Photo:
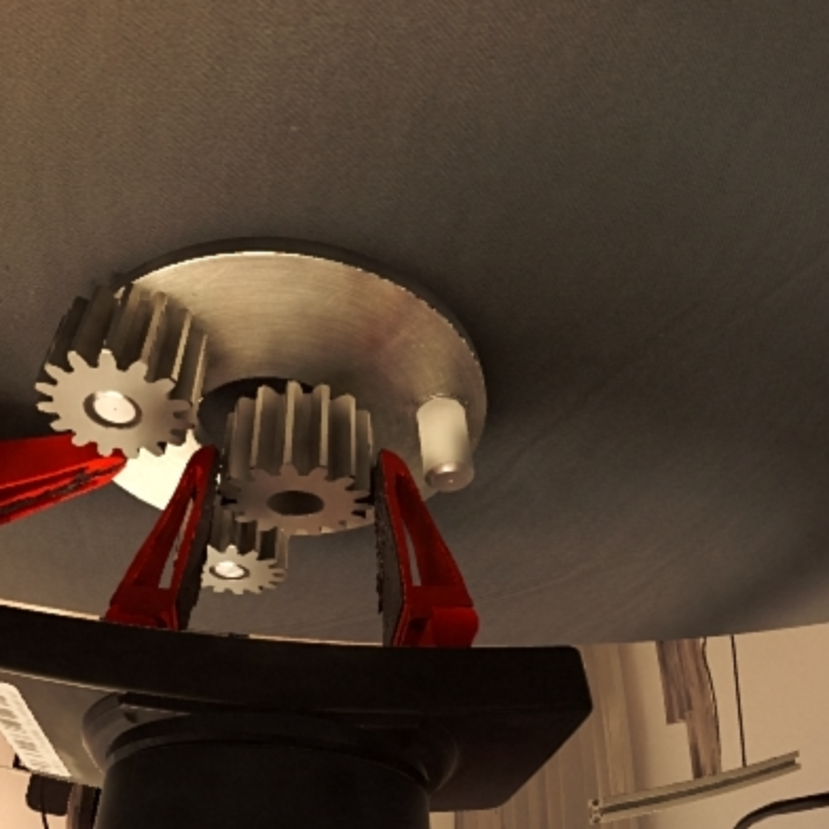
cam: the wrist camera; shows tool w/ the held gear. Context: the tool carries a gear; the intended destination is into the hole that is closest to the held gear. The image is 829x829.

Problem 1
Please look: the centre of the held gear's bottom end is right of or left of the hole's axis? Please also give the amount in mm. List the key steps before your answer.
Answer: Leading end at (299, 426), hole at (270, 432)
Gap along the axis ≈ 8.6 mm
Pushed straight in, it lands at (300, 404)
Its miss has a component of 28.4 px right
Scale that way ≈ 3.22 px/mm
Offset = 28.4 / 3.22 = 8.8 mm
Answer: 8.8 mm right

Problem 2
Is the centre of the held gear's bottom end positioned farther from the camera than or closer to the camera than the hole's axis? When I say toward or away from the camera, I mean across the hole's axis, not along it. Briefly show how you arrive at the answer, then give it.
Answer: Leading end at (299, 426), hole at (270, 432)
Gap along the axis ≈ 8.6 mm
Pushed straight in, it lands at (300, 404)
Its miss has a component of 29.9 px closer to the camera
Scale that way ≈ 2.05 px/mm
Offset = 29.9 / 2.05 = 14.6 mm
Answer: Closer

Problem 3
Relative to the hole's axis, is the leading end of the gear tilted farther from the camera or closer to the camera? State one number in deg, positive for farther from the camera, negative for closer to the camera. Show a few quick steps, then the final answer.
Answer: Leading end at (299, 426)
20 mm back along its center line: (296, 486)
If it were straight, that would be at (297, 483)
The difference has a component of 3.0 px farther from the camera
At about 2.01 px/mm, that's 3.0 / 2.01 = 1.5 mm
Its rear end leans asin(1.5 / 20) = 4° that way, so its leading end points closer to the camera
Answer: -4
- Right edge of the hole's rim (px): (349, 437)
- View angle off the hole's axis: 52°
